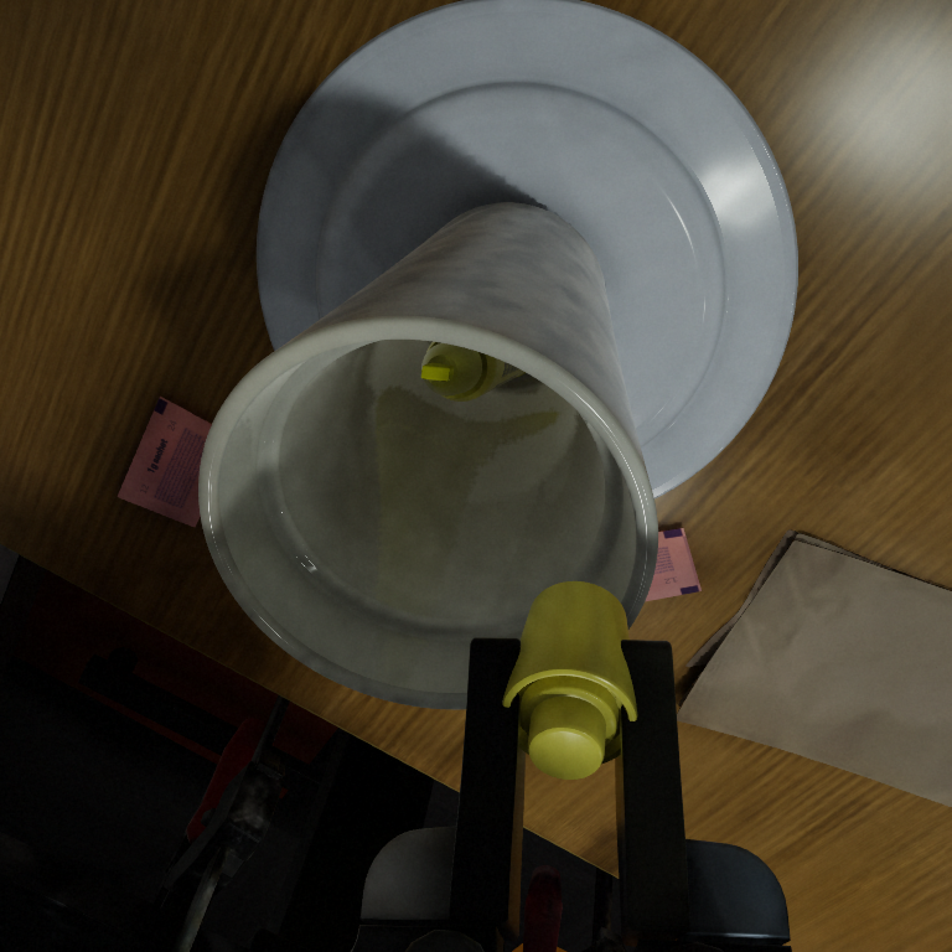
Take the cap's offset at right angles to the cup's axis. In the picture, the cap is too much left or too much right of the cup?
Too much right
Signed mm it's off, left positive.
-29.6 mm
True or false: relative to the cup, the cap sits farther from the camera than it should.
False
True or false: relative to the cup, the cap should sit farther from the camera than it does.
True
